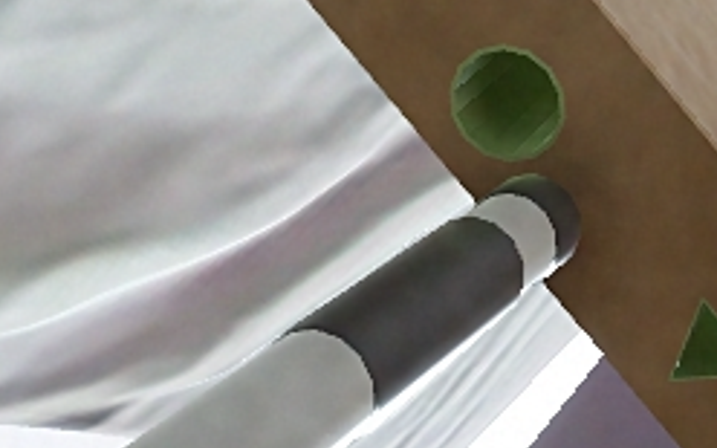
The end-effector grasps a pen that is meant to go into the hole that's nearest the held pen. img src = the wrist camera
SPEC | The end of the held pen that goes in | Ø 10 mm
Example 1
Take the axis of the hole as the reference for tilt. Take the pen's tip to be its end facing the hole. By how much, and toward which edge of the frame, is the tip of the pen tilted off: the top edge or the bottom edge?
5° toward the bottom edge
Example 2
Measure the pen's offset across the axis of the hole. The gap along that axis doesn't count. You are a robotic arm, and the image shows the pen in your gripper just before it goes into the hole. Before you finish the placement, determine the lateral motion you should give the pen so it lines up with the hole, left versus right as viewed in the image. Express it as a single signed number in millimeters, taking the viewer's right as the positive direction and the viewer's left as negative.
-5.0 mm
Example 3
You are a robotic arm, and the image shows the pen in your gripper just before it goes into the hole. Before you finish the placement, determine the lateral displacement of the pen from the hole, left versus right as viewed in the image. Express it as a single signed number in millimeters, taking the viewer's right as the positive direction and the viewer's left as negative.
+5.0 mm
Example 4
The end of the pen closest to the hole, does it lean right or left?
It leans right.
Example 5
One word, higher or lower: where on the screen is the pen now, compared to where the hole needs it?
lower
